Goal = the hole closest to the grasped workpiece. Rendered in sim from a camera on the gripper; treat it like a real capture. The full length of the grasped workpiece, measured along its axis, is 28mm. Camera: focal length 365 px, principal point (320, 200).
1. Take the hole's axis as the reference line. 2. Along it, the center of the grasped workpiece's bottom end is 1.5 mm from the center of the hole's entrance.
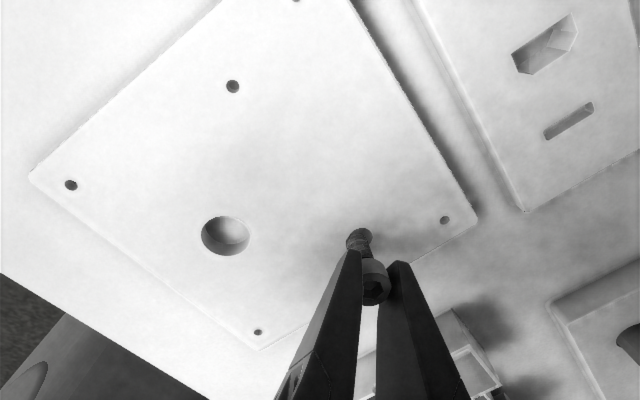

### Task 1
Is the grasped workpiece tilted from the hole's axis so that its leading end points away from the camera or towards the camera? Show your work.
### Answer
Leading end at (356, 242)
20 mm back along its center line: (366, 273)
If it were straight, that would be at (367, 278)
The difference has a component of 4.7 px towards the camera
At about 2.33 px/mm, that's 4.7 / 2.33 = 2.0 mm
Its rear end leans asin(2.0 / 20) = 6° that way, so its leading end points away from the camera
Final answer: Away
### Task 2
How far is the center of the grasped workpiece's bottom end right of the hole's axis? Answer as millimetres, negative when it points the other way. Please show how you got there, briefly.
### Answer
Leading end at (356, 242), hole at (360, 238)
Gap along the axis ≈ 1.5 mm
Pushed straight in, it lands at (355, 239)
Its miss has a component of 5.4 px left
Scale that way ≈ 2.68 px/mm
Offset = 5.4 / 2.68 = 2.0 mm
Final answer: -2.0
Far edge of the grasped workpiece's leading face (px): (359, 251)
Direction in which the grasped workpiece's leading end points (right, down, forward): [-0.07, -0.40, 0.91]
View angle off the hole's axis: 37°
